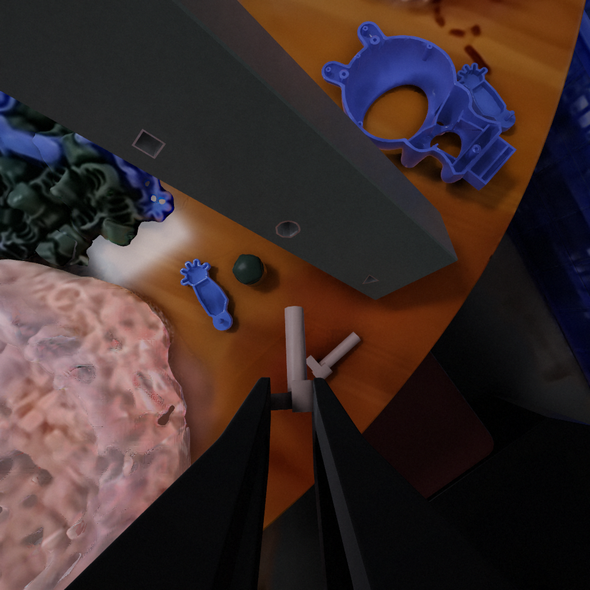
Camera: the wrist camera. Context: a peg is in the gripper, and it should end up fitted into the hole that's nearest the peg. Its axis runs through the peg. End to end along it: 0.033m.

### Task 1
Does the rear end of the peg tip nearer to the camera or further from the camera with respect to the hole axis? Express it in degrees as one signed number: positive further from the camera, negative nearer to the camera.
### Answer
+12
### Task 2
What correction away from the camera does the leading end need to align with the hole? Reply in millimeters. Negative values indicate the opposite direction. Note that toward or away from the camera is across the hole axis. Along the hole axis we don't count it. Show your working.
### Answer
Leading end at x=293, y=308, hole at x=287, y=229
Gap along the axis ≈ 32.5 mm
Pushed straight in, it lands at x=288, y=234
Its miss has a component of 4.8 px further from the camera
Scale that way ≈ 1.79 px/mm
Offset = 4.8 / 1.79 = 2.7 mm
Answer: -2.7
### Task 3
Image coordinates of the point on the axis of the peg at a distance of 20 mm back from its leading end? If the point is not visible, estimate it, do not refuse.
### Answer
x=296, y=370
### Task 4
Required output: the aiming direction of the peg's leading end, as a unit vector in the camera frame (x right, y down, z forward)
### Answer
[-0.04, -0.94, 0.33]
